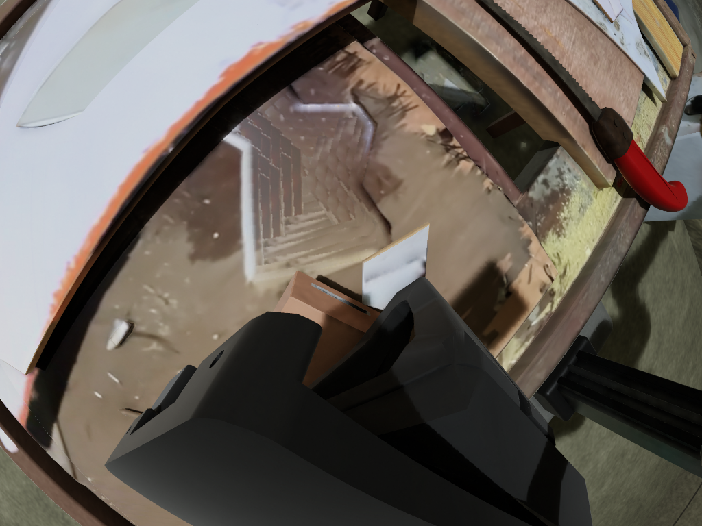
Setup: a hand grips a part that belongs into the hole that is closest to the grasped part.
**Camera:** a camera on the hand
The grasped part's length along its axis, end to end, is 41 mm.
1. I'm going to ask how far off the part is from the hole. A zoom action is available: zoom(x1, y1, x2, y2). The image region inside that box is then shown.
zoom(260, 170, 480, 390)
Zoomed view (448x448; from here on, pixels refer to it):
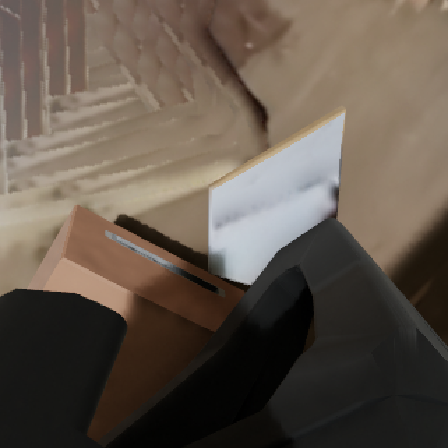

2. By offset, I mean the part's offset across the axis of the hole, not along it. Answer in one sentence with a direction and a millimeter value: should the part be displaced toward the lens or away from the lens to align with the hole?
It should be displaced 4.7 mm away from the lens.

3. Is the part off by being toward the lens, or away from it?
Toward the lens, 4.7 mm.

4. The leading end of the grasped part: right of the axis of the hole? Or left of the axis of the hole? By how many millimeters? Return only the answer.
11.0 mm right
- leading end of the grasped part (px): [222, 279]
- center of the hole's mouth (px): [166, 264]
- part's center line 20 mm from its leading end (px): [278, 198]
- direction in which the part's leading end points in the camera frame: [-0.52, 0.81, 0.29]
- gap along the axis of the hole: 6.2 mm
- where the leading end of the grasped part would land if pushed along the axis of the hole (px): [205, 302]
